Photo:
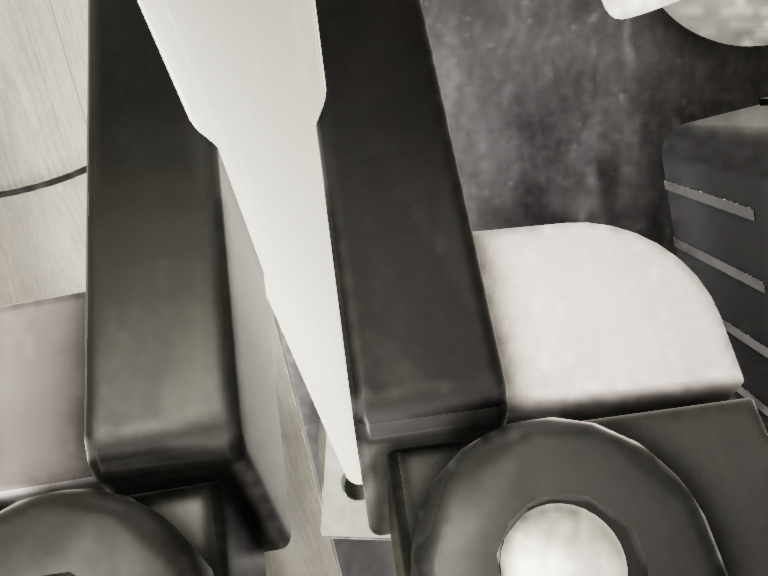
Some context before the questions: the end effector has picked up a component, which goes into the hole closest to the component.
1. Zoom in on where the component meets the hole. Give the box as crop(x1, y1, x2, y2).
crop(330, 420, 430, 520)
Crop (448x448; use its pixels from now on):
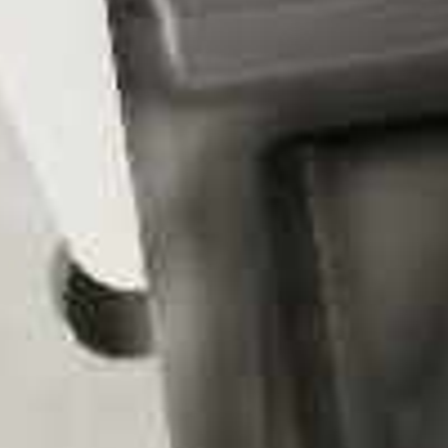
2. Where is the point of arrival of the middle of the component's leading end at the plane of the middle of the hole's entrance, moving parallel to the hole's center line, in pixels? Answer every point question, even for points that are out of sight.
(143, 245)
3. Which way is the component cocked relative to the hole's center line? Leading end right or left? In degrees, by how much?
1.0° left
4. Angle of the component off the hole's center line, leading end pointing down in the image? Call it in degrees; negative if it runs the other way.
0.8
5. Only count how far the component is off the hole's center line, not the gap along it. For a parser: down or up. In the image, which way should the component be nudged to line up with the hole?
down
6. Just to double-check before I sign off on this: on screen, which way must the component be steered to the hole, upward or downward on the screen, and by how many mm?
Downward, 2.1 mm
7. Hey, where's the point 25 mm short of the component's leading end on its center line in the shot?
(115, 165)
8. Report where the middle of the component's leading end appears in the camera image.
(131, 220)
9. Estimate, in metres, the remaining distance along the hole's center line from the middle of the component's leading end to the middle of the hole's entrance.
Hard to tell when looking along the axis: probably 0.0000 to 0.0250 m. A side view would help.
